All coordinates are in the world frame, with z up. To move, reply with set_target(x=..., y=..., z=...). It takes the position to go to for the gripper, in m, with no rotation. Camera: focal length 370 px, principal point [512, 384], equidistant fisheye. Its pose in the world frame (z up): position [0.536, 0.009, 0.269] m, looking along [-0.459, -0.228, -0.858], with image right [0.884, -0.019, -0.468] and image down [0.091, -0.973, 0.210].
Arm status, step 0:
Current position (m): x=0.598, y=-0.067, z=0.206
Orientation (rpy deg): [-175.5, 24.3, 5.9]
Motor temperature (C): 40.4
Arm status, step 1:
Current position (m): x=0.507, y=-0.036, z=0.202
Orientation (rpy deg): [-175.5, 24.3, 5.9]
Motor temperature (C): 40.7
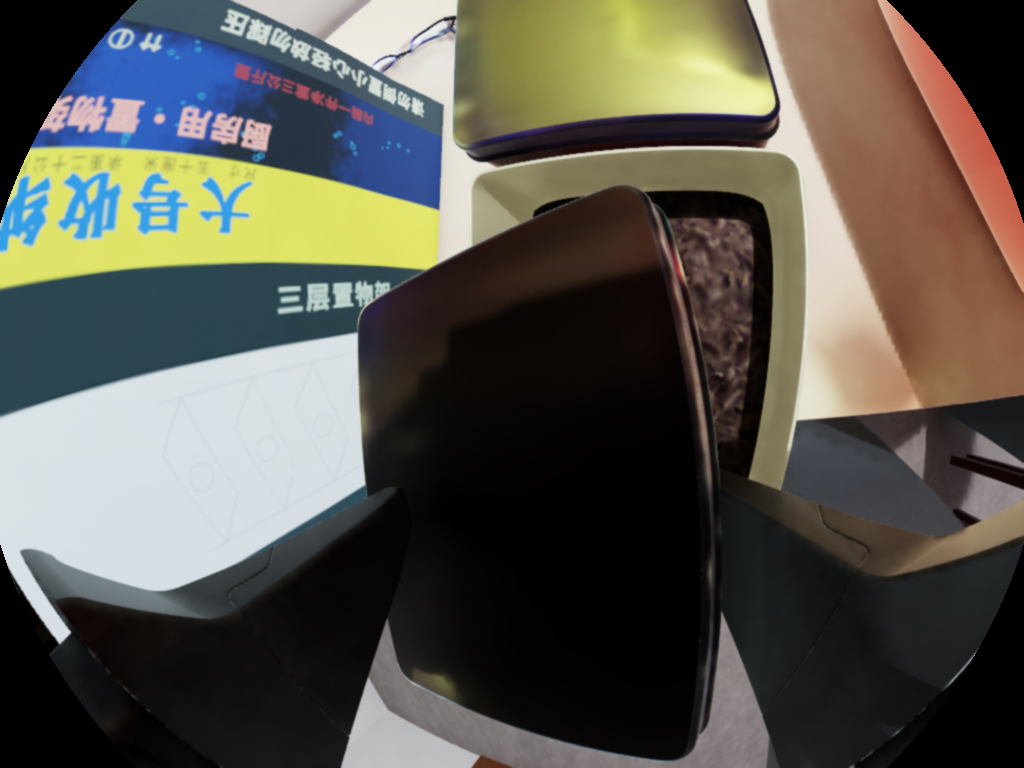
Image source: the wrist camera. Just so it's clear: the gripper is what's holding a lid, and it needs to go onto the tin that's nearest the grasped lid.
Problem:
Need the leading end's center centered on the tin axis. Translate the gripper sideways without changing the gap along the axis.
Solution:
set_target(x=0.527, y=-0.011, z=0.202)

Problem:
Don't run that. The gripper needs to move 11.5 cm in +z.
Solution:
set_target(x=0.507, y=-0.036, z=0.317)

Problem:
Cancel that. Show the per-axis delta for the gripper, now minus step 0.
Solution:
x=-0.091, y=0.031, z=-0.004
